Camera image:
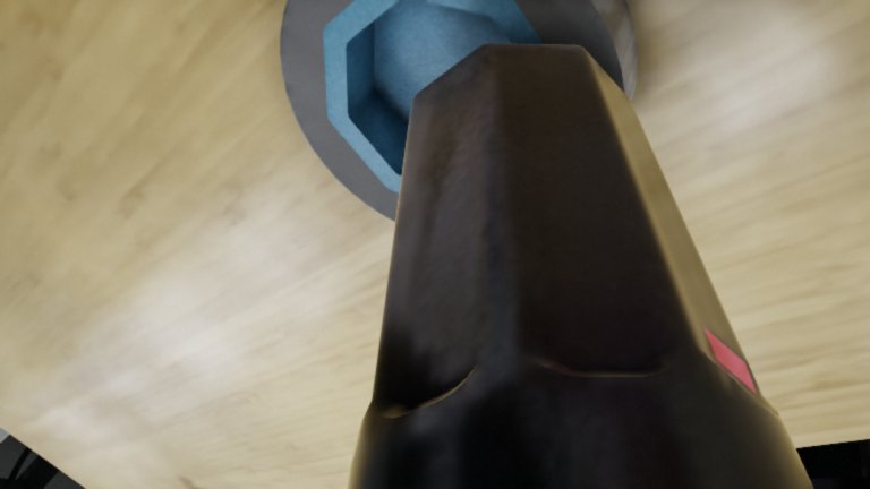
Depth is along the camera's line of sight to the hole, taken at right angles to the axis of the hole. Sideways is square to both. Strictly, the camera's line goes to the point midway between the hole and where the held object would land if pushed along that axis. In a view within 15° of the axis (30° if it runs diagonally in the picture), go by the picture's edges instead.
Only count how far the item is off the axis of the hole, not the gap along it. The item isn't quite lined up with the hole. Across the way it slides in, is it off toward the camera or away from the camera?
toward
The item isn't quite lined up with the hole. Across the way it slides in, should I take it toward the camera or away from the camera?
away
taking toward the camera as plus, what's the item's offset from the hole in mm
+13.4 mm
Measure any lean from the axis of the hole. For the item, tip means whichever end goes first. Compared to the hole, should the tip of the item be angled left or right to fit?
Right.
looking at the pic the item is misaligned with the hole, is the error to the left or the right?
to the right
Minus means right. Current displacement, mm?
-19.6 mm
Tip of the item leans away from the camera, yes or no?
No
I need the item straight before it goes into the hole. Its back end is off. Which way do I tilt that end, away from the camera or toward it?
Toward the camera.
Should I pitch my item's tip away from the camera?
Yes.
